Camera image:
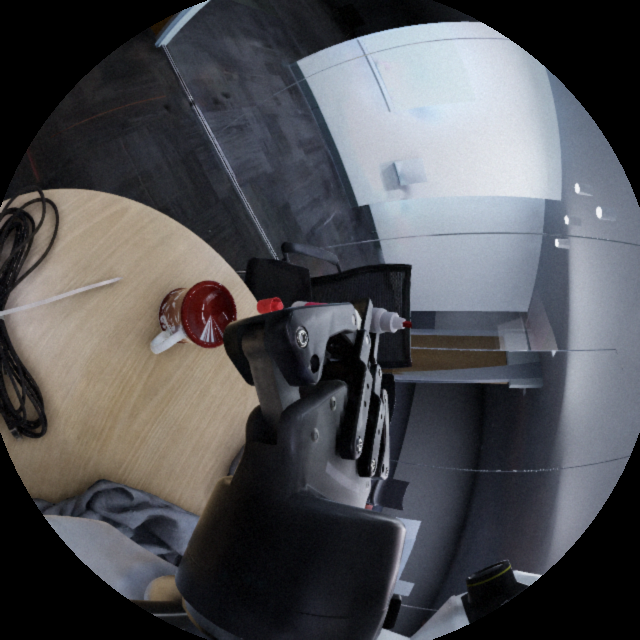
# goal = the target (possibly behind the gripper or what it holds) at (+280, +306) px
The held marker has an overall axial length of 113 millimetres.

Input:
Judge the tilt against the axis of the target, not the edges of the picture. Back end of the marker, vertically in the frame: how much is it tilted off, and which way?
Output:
5°, down
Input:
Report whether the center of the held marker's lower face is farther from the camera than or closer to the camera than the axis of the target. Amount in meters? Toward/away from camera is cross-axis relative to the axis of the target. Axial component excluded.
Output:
closer, 0.0062 m
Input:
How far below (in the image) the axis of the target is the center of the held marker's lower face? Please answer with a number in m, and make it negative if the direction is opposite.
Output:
+0.0052
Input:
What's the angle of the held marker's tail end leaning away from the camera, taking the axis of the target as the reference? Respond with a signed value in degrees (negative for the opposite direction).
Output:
-16
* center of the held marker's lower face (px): [297, 311]
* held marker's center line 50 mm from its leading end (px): [337, 315]
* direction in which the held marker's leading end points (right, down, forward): [-0.68, -0.10, 0.72]
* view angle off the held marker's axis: 38 degrees
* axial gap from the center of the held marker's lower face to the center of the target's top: 0.0255 m
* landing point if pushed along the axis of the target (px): [276, 311]
